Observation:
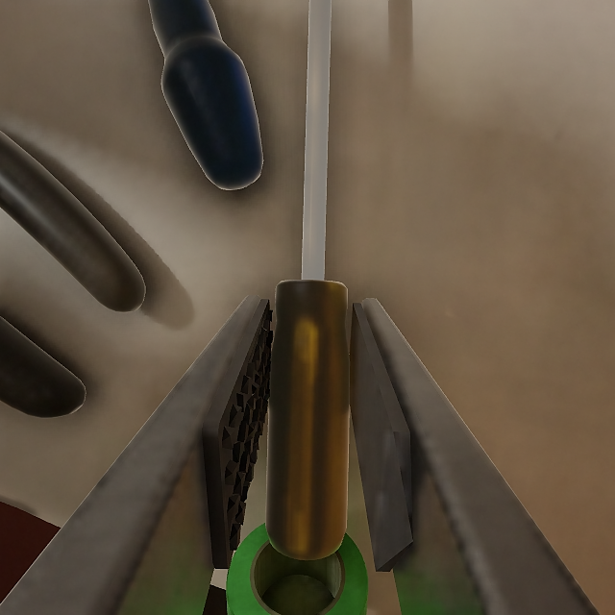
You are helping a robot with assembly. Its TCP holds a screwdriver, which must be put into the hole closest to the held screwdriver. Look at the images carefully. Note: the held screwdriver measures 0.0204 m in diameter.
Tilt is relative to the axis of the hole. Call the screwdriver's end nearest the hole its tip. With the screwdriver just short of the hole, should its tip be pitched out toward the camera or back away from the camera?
Back away from the camera

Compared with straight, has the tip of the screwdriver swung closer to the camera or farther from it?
closer

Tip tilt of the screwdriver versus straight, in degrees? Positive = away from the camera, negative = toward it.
-16°

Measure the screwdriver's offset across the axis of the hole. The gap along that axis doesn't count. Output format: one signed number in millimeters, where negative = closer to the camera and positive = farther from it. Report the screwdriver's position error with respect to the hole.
3.8

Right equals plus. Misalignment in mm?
1.9 mm

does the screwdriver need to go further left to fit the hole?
yes

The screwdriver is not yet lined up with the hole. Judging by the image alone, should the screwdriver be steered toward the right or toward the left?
Toward the left
